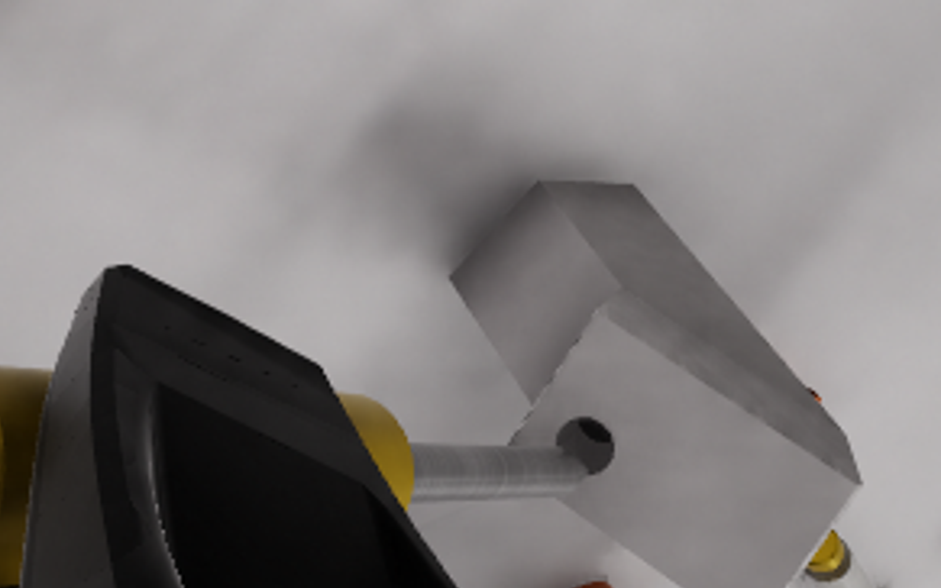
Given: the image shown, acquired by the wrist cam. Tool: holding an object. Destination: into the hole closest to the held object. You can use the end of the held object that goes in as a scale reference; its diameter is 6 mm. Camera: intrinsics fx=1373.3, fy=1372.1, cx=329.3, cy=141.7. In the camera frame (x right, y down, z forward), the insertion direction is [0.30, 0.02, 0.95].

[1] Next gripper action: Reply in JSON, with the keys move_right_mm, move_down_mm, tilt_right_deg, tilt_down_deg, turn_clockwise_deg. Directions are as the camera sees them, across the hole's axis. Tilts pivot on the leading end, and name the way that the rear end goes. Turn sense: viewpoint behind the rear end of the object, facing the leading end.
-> {"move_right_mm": 0.0, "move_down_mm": -1.9, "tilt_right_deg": 18, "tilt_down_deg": 10, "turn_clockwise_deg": 0}
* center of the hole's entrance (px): (584,446)
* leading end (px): (578,472)
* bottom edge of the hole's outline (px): (584,476)
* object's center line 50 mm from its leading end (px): (354,473)
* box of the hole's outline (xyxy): [555, 417, 614, 476]
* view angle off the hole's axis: 13.2°
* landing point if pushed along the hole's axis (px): (584,461)
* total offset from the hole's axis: 1.9 mm
